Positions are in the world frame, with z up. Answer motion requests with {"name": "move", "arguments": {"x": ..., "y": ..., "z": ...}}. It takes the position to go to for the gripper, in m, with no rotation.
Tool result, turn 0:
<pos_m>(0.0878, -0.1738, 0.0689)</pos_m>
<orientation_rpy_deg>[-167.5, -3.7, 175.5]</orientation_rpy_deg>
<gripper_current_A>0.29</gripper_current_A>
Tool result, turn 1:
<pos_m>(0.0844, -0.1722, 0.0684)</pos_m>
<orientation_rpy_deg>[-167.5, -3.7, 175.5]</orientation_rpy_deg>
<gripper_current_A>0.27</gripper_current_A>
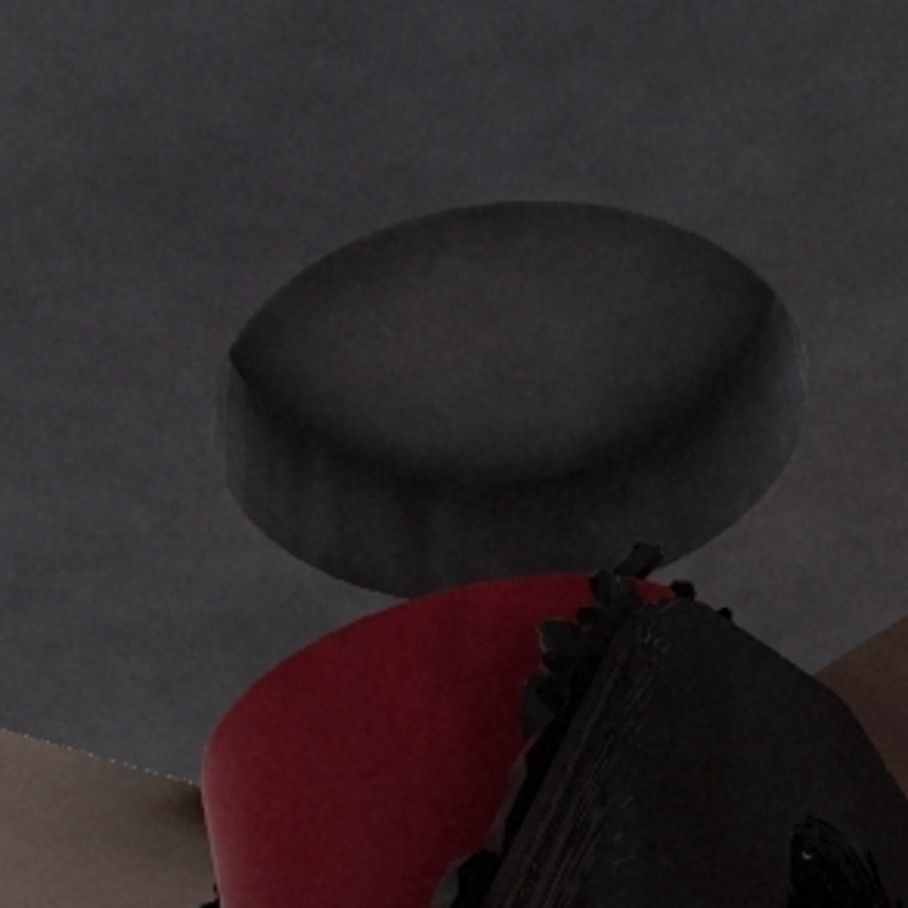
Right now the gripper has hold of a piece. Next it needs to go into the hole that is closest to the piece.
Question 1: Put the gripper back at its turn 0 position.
{"name": "move", "arguments": {"x": 0.0878, "y": -0.1738, "z": 0.0689}}
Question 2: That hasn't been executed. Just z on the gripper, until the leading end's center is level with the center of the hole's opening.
{"name": "move", "arguments": {"x": 0.0844, "y": -0.1722, "z": 0.0479}}
